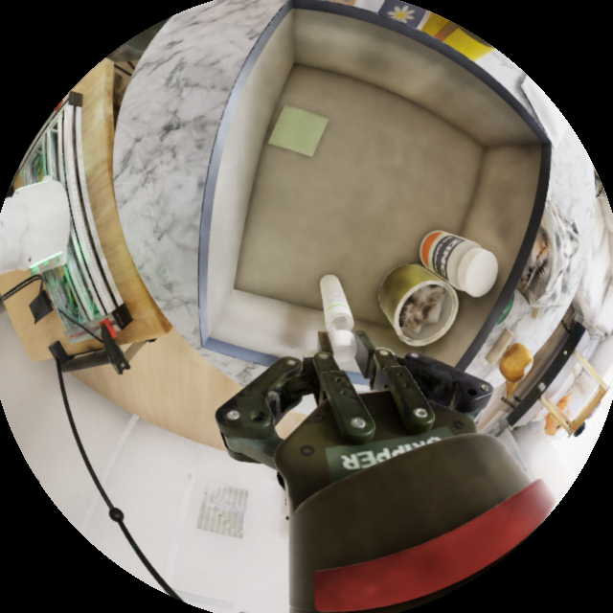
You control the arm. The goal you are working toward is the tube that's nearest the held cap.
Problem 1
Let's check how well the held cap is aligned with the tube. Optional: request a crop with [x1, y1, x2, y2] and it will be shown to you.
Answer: [280, 290, 380, 390]
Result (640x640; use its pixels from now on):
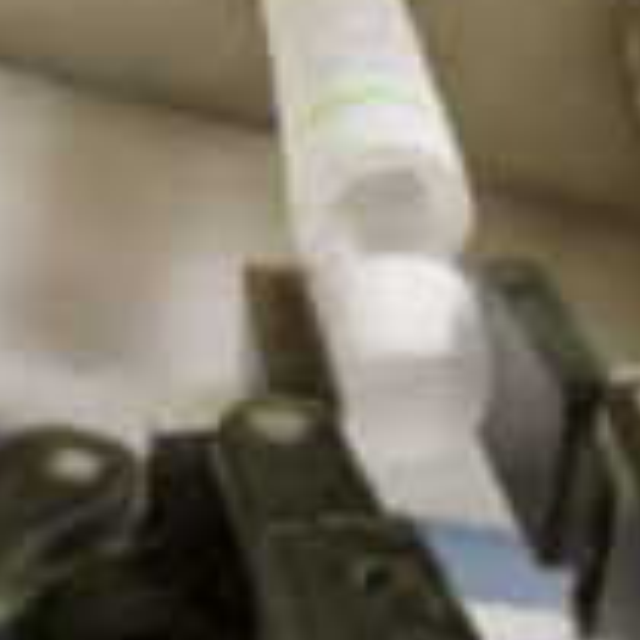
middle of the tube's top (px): (384, 220)
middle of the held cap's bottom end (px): (382, 320)
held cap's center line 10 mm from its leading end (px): (391, 384)
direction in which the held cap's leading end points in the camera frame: [-0.01, -0.65, 0.76]
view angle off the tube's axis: 33°
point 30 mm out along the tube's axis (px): (419, 361)
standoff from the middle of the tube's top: 1.50 cm
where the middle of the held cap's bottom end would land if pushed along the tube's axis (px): (367, 254)
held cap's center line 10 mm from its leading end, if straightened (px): (393, 370)

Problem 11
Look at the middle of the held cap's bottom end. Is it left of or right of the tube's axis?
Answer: left

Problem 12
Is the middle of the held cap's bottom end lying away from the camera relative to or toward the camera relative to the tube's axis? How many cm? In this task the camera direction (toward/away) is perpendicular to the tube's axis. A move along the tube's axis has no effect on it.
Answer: away, 0.45 cm

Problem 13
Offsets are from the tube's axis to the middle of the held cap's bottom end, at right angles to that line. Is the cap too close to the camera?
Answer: No.

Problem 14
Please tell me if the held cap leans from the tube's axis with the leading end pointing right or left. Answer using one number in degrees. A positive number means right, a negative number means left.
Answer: 3

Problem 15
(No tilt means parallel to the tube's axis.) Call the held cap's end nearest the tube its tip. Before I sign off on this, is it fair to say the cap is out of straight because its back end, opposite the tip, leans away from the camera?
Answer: Yes
